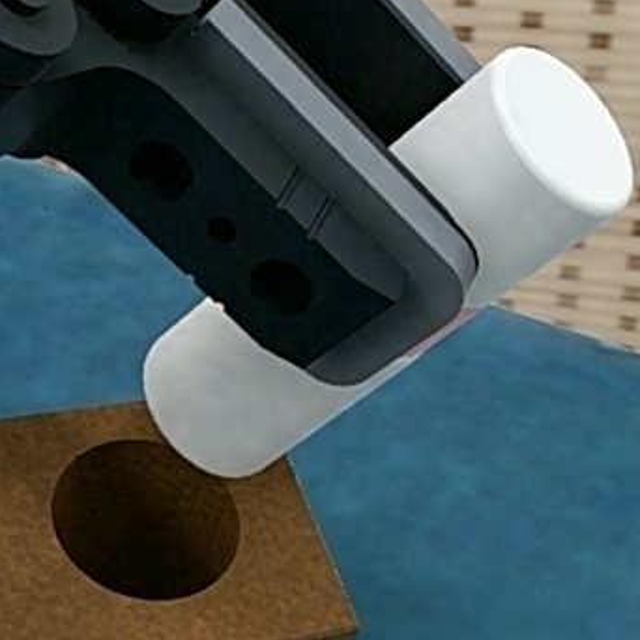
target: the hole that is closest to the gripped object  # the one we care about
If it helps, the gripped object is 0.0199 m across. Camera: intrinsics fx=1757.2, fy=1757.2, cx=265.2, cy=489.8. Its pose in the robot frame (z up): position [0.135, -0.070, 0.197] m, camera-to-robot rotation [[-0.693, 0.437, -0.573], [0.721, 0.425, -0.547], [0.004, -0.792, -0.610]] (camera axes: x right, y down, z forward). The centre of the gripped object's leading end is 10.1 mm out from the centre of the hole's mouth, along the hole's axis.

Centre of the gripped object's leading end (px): [207, 406]
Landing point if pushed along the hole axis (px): [188, 454]
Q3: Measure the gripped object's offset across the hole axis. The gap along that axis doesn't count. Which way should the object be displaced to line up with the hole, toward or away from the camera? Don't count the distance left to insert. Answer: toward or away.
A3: toward
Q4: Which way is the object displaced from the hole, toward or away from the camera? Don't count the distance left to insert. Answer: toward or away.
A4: away
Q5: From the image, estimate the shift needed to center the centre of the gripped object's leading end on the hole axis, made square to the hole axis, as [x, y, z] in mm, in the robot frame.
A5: [10.8, 3.8, -1.9]
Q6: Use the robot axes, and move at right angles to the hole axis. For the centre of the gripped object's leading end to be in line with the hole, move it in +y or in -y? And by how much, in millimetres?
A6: 3.8 mm +y
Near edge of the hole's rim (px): [117, 593]
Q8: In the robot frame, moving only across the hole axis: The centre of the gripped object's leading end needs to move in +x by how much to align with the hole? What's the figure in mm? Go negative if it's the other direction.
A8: 10.8
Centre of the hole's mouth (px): [146, 517]
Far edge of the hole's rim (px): [174, 446]
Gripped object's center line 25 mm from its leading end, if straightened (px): [260, 271]
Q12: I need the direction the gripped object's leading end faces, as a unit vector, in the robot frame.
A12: [0.24, -0.62, -0.74]
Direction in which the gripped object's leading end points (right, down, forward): [-0.62, 0.43, 0.66]
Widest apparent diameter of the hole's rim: 193 px
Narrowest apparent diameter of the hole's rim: 156 px
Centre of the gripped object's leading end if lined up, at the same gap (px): [164, 470]
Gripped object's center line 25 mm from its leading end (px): [340, 303]
